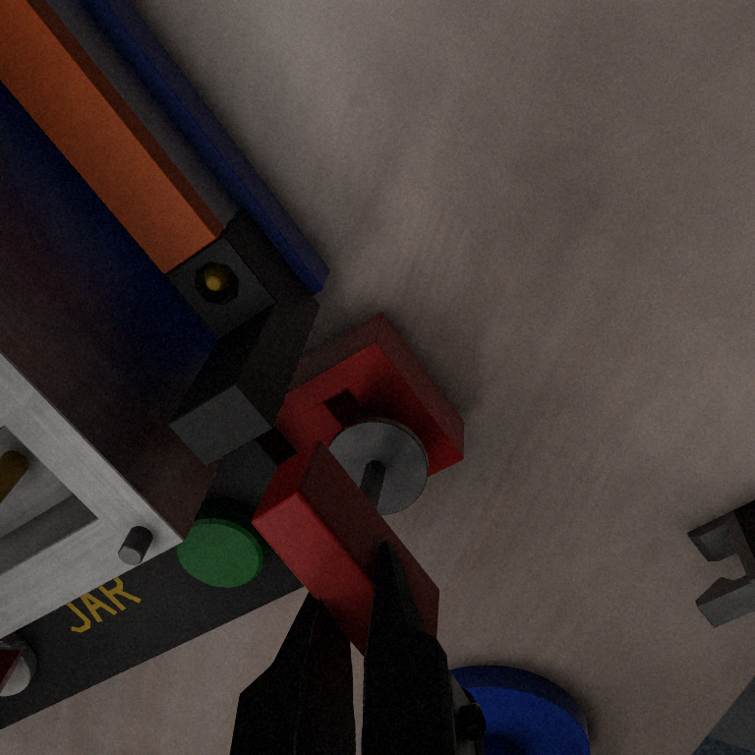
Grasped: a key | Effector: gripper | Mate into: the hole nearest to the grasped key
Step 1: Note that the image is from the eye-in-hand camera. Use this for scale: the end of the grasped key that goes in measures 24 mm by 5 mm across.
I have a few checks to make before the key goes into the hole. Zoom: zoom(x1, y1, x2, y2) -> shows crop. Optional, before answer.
zoom(180, 295, 640, 755)
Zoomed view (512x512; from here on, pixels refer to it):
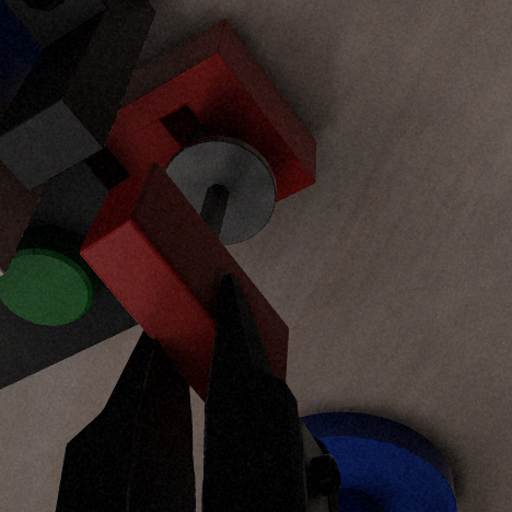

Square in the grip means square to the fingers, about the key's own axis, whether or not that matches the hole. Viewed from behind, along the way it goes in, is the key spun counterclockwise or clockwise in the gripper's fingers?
counterclockwise

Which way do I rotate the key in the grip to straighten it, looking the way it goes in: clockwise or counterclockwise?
clockwise

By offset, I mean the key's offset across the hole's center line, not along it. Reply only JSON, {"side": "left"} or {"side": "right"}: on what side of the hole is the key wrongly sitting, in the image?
{"side": "right"}

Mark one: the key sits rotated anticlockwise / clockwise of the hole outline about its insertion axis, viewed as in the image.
anticlockwise

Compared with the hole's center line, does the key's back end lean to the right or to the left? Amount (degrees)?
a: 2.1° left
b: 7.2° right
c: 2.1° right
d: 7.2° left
a

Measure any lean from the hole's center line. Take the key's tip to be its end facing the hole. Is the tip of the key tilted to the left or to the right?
The tip is tilted to the right.

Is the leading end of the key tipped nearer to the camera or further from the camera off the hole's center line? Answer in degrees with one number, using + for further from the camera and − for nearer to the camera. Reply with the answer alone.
9.4

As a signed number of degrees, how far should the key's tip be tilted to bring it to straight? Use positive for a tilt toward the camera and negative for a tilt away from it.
+9.4°

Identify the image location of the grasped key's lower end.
(224, 166)

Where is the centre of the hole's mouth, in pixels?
(206, 153)

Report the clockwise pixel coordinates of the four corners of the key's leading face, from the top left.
(187, 133), (202, 123), (260, 199), (245, 208)

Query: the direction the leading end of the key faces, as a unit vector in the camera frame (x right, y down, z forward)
[0.11, -0.33, 0.94]

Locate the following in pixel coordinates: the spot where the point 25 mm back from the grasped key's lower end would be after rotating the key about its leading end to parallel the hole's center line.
(213, 231)

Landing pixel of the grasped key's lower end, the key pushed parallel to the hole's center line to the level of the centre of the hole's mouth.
(226, 158)

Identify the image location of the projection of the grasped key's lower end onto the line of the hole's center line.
(204, 161)
